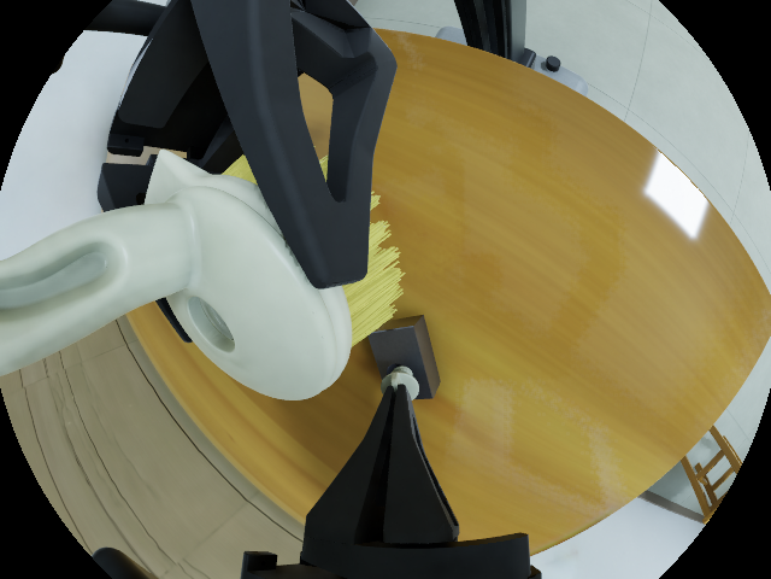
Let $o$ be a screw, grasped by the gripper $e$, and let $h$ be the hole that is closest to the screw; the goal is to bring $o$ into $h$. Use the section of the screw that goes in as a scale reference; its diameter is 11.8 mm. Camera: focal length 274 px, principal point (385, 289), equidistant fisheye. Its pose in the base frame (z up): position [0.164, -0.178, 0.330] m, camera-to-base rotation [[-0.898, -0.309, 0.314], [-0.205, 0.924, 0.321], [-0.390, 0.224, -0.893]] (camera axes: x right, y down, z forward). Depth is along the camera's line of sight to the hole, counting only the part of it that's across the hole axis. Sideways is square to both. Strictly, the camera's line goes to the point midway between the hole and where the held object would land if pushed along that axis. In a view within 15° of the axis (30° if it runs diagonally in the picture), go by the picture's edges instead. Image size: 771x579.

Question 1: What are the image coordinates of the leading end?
(402, 373)

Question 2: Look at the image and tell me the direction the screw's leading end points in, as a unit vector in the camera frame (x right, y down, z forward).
[0.14, -0.26, 0.96]

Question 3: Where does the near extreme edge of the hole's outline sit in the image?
(404, 366)

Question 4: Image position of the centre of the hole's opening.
(398, 374)

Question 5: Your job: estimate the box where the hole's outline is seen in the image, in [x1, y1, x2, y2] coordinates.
[386, 363, 410, 385]

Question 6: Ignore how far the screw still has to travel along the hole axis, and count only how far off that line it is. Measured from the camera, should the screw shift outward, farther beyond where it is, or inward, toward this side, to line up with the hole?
Outward

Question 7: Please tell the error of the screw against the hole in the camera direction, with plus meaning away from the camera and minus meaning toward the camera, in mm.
-3.9 mm

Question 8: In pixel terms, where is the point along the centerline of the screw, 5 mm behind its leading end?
(401, 378)

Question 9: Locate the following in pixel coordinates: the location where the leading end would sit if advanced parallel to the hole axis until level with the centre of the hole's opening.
(403, 371)

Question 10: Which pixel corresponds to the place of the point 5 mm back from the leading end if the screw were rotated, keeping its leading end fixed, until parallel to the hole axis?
(399, 377)

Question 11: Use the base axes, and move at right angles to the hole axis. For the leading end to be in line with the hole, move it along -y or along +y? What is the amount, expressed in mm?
+y, 3.4 mm

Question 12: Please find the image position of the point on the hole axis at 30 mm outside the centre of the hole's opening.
(376, 403)

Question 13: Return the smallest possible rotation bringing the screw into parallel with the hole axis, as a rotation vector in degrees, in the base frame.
[-2, 15, 0]

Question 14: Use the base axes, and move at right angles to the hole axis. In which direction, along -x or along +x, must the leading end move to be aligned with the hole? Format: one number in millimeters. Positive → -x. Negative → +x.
-2.5

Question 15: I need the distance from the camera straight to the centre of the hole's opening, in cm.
16.2 cm

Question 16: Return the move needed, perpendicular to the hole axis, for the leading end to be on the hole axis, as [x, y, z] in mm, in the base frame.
[2.5, 3.4, 0.0]

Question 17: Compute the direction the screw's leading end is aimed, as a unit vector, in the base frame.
[0.25, 0.04, -0.97]

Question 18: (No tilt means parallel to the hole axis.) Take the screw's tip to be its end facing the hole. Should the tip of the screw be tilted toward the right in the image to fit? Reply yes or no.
yes

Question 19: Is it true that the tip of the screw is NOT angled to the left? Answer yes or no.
no
